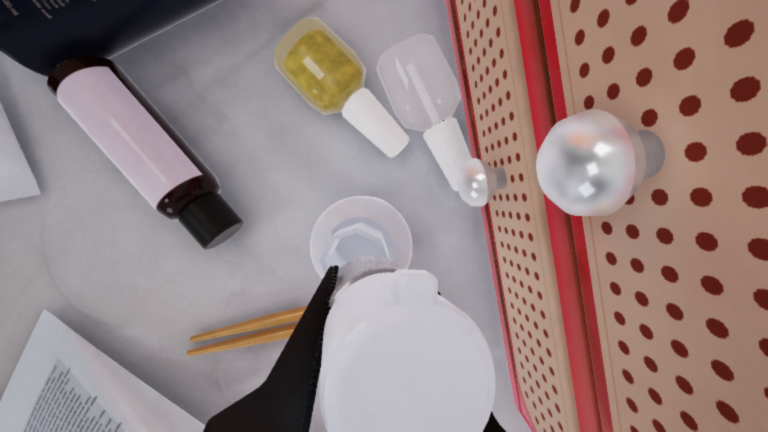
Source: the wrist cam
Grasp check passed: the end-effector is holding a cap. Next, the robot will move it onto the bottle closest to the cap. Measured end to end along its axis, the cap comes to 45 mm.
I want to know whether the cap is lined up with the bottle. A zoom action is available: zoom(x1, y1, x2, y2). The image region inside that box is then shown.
zoom(210, 142, 500, 432)
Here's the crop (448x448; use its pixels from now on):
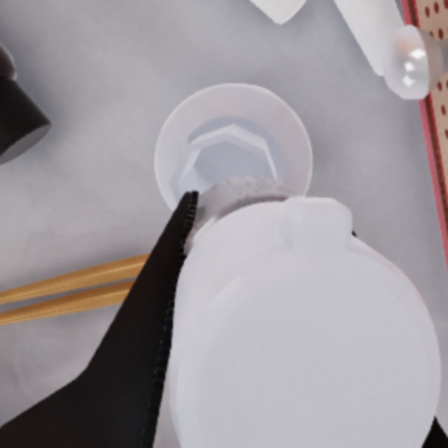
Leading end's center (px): [247, 245]
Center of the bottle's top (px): [223, 186]
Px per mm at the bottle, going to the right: 5.4
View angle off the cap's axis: 16°
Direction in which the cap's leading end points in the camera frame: [-0.17, 0.01, 0.99]
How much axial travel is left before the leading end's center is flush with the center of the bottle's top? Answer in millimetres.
Unclear from nearly end-on: probably 4 to 15 mm. A look from the side would help.
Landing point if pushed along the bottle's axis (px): [248, 236]
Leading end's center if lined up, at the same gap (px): [221, 192]
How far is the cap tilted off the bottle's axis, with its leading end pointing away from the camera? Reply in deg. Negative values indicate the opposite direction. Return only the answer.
6
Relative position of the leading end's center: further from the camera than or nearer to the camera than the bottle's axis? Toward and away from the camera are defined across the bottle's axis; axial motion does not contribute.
Further
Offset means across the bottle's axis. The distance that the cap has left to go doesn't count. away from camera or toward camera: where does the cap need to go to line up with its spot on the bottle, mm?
toward camera, 8 mm
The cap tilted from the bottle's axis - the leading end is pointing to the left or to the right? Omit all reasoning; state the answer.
Left
